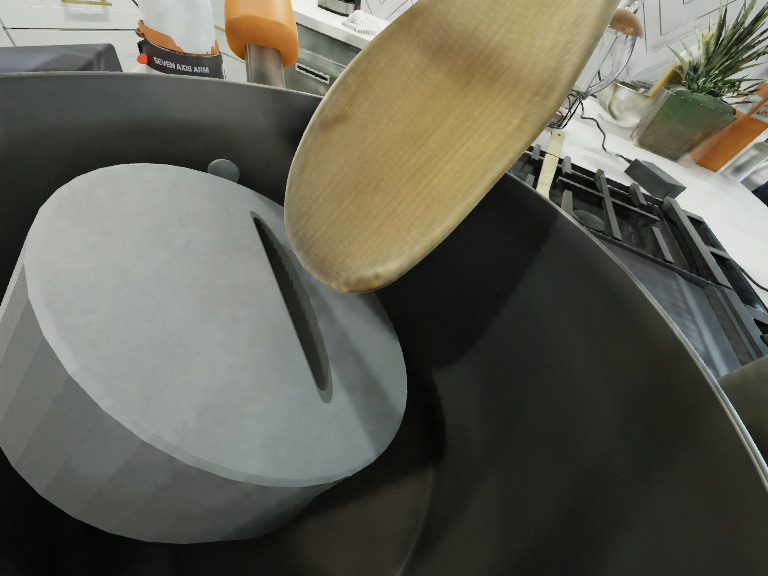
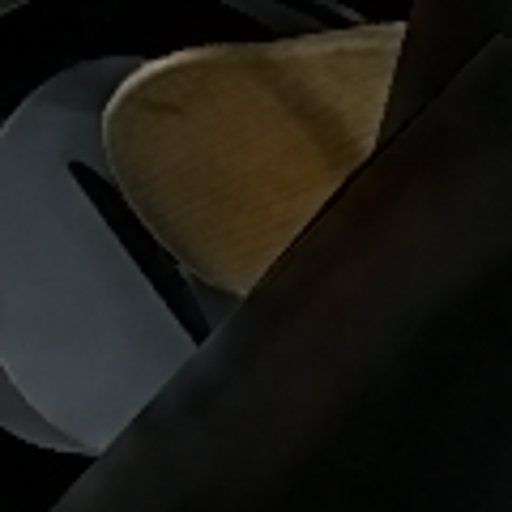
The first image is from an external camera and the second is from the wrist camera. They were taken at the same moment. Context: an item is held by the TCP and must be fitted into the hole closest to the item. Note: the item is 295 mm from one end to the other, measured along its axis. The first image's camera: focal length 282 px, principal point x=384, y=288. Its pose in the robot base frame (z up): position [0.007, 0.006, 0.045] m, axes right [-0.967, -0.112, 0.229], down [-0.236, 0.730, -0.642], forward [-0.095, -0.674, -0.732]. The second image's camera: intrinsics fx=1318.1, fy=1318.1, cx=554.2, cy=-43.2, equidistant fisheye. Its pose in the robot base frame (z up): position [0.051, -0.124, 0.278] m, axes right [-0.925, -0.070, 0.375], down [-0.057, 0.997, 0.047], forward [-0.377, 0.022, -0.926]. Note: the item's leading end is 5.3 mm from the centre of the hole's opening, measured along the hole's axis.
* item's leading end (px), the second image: x=151, y=221
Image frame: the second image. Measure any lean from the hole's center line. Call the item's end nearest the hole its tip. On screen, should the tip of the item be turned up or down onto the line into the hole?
up
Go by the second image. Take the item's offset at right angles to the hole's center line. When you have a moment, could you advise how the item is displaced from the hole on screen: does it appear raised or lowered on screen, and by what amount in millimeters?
Raised, 7.8 mm
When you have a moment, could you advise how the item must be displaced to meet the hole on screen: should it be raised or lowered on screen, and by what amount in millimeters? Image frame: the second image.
Lowered, 7.8 mm
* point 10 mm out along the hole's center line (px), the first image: x=315, y=267
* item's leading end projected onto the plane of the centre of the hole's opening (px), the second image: x=138, y=223
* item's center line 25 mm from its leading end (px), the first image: x=358, y=193
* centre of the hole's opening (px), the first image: x=293, y=290
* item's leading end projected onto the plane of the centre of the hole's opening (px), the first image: x=291, y=272
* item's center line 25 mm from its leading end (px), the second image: x=214, y=195
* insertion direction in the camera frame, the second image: [-0.79, 0.23, 0.57]
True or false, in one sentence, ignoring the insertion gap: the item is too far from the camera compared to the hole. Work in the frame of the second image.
False, it is not too far from the camera.
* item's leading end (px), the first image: x=302, y=260
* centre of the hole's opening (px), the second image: x=150, y=256
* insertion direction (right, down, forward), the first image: [-0.70, 0.62, 0.35]
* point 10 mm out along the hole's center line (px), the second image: x=176, y=253
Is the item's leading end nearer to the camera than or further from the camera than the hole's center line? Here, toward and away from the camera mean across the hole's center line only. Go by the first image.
further
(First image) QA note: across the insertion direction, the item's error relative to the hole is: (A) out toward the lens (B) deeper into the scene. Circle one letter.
B
